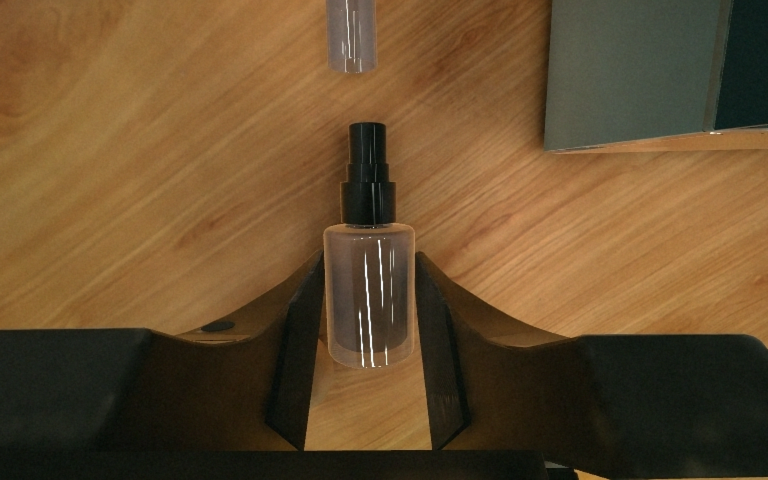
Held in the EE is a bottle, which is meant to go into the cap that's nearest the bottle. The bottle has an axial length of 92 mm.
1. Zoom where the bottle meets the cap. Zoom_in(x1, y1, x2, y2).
zoom_in(160, 0, 460, 300)
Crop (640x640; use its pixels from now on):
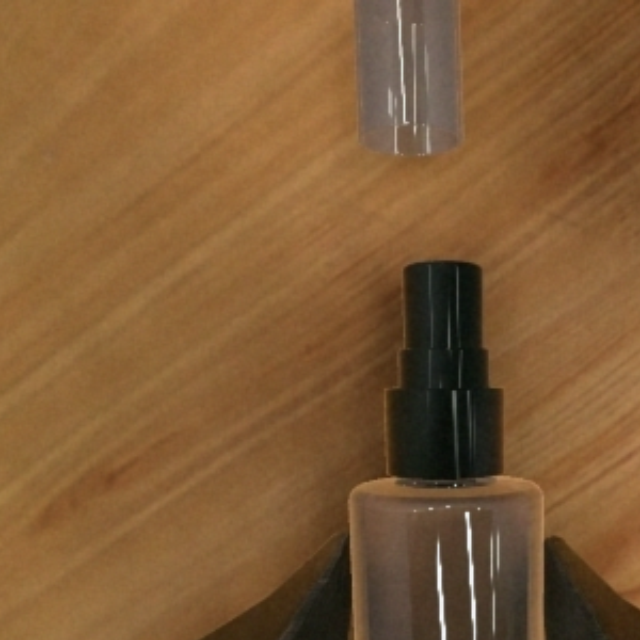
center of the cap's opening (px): (411, 141)
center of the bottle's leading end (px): (442, 266)
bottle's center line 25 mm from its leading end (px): (444, 405)
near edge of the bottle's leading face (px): (443, 259)
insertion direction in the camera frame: [-0.02, -0.98, -0.19]
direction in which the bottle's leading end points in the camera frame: [-0.01, -0.99, -0.17]
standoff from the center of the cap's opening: 22.9 mm
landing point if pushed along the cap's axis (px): (438, 128)
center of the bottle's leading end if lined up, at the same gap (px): (415, 271)

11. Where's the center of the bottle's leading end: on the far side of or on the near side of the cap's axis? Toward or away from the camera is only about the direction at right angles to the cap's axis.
near side

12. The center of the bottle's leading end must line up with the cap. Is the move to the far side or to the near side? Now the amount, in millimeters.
7.2 mm to the far side

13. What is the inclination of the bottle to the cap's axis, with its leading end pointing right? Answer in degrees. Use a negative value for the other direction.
1

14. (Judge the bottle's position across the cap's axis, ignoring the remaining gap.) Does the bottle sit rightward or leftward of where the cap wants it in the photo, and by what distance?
Rightward, 5.0 mm

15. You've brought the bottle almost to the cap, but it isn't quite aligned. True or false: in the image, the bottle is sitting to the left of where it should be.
False
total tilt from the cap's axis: 1 degree
